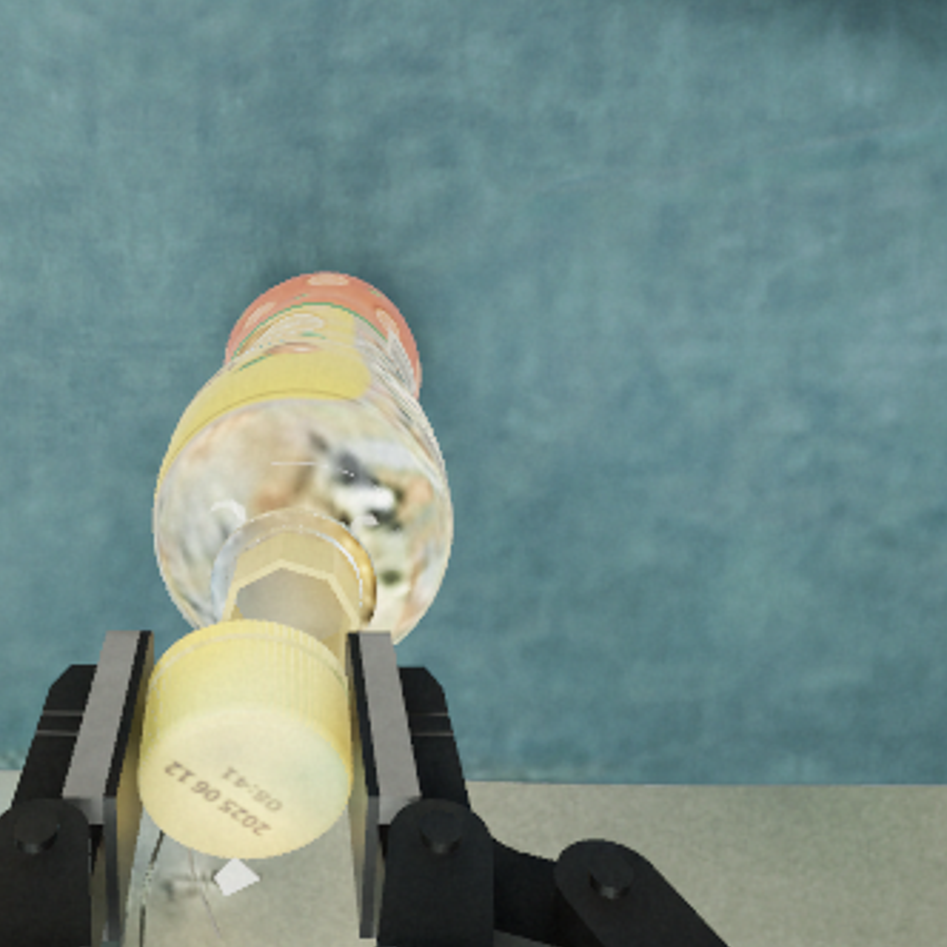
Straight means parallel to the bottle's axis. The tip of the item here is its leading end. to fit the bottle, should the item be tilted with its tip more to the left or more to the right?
right

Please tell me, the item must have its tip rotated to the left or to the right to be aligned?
To the right.

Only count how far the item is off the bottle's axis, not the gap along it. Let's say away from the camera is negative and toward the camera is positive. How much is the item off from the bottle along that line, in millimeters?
+2 mm

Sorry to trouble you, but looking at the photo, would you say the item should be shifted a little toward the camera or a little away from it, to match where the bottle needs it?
away

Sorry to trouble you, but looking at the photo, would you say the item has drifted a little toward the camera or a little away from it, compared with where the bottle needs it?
toward

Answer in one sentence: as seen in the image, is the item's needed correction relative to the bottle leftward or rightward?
Its needed correction is rightward.

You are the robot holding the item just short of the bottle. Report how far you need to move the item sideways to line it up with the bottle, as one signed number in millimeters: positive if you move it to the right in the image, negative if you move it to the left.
+5 mm

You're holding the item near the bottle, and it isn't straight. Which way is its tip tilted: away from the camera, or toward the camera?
toward

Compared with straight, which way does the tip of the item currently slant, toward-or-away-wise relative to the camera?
Toward the camera
